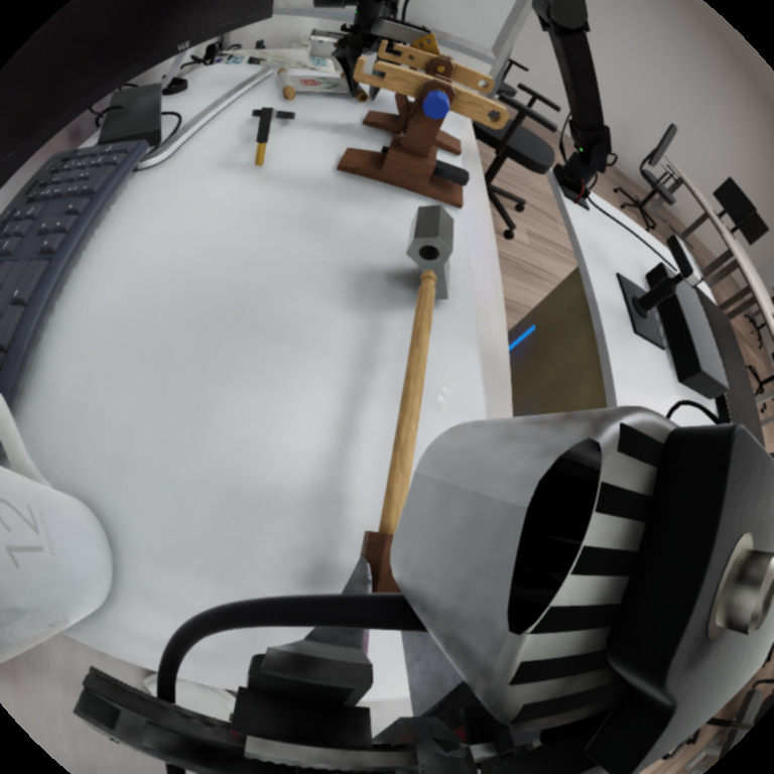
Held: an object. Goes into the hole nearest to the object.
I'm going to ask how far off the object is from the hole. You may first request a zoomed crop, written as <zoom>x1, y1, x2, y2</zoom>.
<zoom>370, 220, 480, 330</zoom>
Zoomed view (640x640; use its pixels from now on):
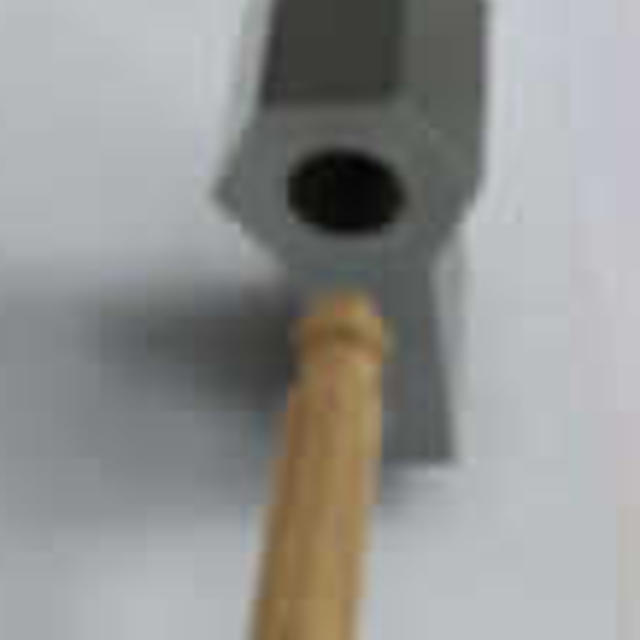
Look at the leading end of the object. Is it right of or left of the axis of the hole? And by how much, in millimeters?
Right, 1.5 mm
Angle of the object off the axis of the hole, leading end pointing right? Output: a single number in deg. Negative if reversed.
+1.0
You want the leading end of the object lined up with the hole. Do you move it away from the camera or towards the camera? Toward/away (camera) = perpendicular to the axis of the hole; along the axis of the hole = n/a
Towards
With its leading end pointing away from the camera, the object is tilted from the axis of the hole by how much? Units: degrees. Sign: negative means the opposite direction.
+1.3
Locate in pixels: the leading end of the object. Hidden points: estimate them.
(346, 309)
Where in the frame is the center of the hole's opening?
(345, 194)
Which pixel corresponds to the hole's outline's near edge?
(349, 150)
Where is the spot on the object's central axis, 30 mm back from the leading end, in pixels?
(318, 520)
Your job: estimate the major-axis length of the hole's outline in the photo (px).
120 px
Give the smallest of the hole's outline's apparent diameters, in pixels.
86 px
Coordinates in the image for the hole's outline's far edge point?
(340, 236)
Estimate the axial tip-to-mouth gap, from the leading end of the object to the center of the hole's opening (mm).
9.3 mm
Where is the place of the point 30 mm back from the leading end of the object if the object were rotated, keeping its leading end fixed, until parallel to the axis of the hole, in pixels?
(323, 525)
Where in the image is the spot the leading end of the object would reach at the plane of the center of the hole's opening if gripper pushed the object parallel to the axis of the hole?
(353, 250)
